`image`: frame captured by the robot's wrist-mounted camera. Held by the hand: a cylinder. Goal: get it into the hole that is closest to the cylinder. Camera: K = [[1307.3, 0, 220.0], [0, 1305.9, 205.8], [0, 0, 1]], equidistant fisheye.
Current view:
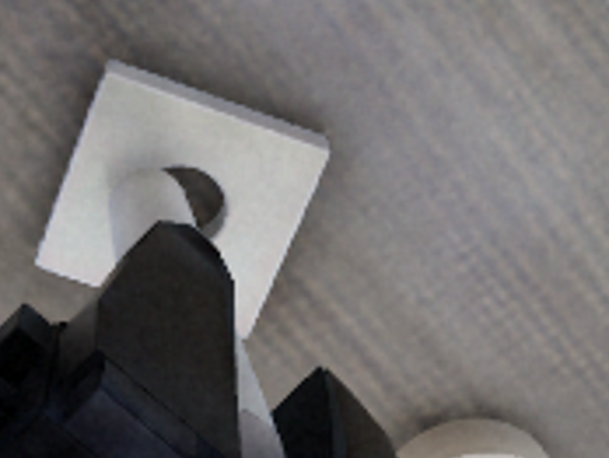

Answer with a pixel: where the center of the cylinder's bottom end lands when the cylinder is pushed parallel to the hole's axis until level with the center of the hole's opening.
(147, 199)
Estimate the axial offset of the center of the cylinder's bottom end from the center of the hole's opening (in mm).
3.5 mm
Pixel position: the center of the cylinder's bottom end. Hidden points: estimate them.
(146, 206)
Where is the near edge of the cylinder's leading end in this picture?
(149, 167)
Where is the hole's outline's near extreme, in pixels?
(184, 166)
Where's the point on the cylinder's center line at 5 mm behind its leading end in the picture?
(149, 212)
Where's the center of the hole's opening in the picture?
(181, 208)
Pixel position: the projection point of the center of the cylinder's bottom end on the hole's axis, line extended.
(180, 215)
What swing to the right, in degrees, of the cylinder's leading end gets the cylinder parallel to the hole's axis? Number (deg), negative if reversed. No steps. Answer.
6
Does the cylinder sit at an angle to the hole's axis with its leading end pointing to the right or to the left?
Left
